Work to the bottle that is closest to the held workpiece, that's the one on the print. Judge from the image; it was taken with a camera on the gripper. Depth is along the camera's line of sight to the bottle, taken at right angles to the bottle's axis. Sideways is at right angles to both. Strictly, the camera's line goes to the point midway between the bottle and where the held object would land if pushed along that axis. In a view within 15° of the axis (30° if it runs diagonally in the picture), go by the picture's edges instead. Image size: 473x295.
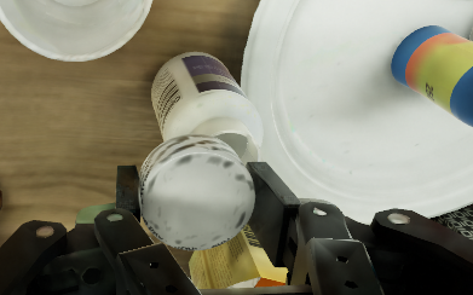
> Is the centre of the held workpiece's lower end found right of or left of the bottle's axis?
Left
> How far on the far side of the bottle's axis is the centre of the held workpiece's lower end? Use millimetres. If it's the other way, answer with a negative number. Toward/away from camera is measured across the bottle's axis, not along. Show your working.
Leading end at [190, 181], bottle at [225, 162]
Gap along the axis ≈ 27.2 mm
Pushed straight on, it lands at [178, 146]
Its miss has a component of 33.1 px toward the camera
Scale that way ≈ 1.99 px/mm
Offset = 33.1 / 1.99 = 16.6 mm
Answer: -16.6
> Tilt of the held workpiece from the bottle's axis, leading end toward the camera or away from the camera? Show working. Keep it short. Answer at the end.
If it were straight, the held workpiece would be seen about 35° from end-on
It's seen about 26° from end-on
Its rear end leans 35 - 26 = 9° toward the camera, so its leading end points away from the camera
Answer: Away
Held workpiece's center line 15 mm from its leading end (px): [197, 200]
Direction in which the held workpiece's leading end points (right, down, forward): [-0.02, -0.43, 0.90]
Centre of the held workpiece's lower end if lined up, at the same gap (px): [243, 199]
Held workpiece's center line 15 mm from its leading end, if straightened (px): [198, 205]
